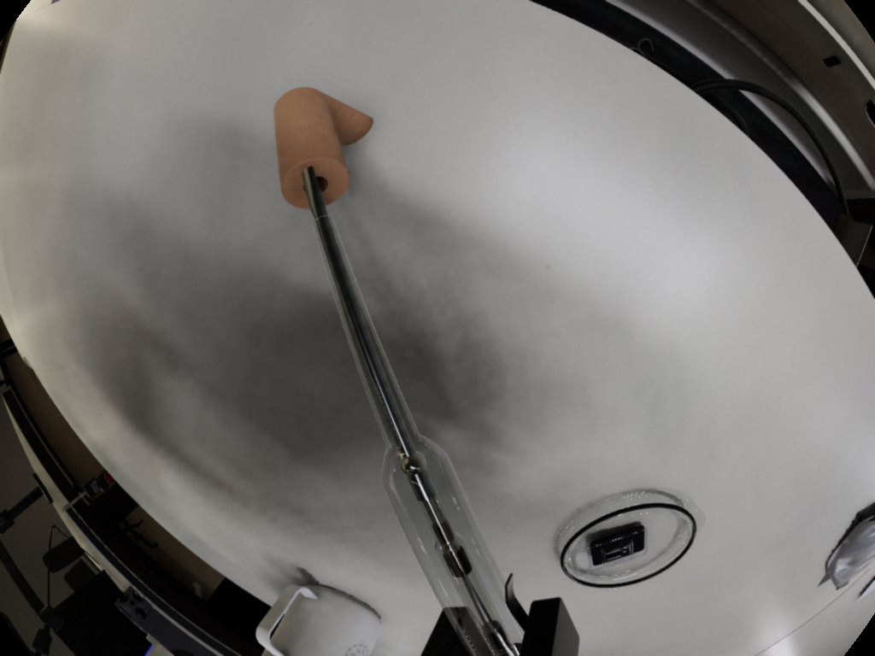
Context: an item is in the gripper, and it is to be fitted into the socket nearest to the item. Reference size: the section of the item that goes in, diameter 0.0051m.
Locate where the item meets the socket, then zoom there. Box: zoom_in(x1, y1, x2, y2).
zoom_in(190, 50, 420, 280)
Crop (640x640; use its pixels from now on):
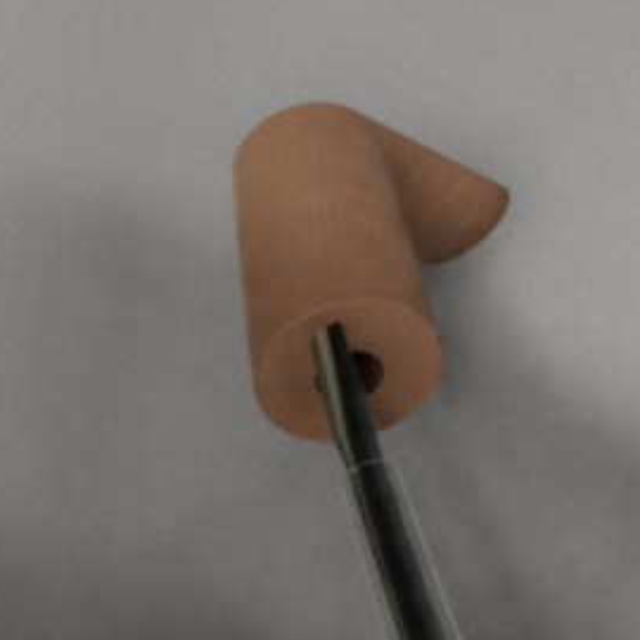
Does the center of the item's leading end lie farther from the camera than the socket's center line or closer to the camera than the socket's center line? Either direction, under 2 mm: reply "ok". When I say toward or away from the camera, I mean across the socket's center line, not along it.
Closer
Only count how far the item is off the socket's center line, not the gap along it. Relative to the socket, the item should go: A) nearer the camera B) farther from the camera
B
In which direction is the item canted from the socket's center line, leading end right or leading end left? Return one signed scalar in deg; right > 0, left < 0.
-4
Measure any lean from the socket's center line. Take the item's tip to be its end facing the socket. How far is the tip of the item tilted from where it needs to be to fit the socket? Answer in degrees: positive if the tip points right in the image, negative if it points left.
-4°
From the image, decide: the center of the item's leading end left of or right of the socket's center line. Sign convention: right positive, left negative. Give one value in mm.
-1.3
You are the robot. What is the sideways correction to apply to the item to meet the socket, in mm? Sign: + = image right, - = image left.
+1.3 mm
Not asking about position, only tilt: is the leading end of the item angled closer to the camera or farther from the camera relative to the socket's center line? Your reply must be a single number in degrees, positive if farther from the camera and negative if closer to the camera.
-14
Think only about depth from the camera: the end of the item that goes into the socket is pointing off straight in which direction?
Toward the camera
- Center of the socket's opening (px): [349, 376]
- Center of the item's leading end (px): [324, 330]
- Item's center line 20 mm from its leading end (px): [393, 549]
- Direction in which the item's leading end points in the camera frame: [-0.36, -0.93, 0.05]
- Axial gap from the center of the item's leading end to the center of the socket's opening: 1.5 mm
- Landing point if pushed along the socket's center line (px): [321, 317]
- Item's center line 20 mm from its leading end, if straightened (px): [365, 523]
